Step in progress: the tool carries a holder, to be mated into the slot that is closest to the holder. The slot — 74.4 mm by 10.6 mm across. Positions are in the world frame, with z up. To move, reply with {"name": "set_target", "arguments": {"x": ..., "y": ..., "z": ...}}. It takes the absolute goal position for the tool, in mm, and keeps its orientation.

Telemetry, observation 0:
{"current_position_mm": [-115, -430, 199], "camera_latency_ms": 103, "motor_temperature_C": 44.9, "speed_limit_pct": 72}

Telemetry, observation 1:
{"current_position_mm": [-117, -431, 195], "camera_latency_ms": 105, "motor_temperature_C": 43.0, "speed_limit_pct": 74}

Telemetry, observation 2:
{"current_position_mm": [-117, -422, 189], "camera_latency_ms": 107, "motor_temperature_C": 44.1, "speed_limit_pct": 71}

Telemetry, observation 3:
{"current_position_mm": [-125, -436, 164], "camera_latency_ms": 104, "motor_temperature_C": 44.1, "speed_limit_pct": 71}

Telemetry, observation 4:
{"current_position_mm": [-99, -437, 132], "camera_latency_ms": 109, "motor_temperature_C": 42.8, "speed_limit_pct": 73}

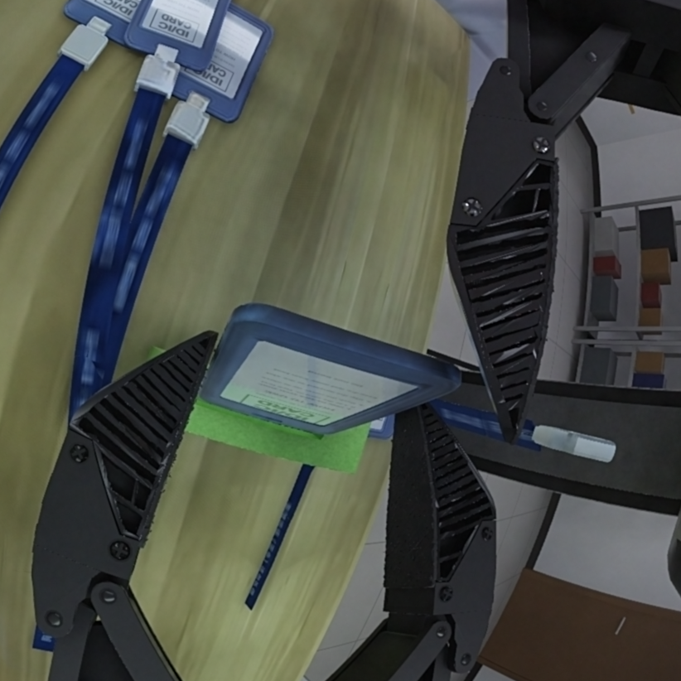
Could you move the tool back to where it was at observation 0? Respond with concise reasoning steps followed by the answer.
Now at [-99, -437, 132]
Move by [-16, 7, 67]
x: -99 - 16 = -115
y: -437 + 7 = -430
z: 132 + 67 = 199
Answer: {"name": "set_target", "arguments": {"x": -115, "y": -430, "z": 199}}
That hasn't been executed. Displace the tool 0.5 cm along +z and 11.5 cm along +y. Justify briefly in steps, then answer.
Now at [-99, -437, 132]
Move by [0, 115, 5]
x: -99 + 0 = -99
y: -437 + 115 = -322
z: 132 + 5 = 137
Answer: {"name": "set_target", "arguments": {"x": -99, "y": -322, "z": 137}}
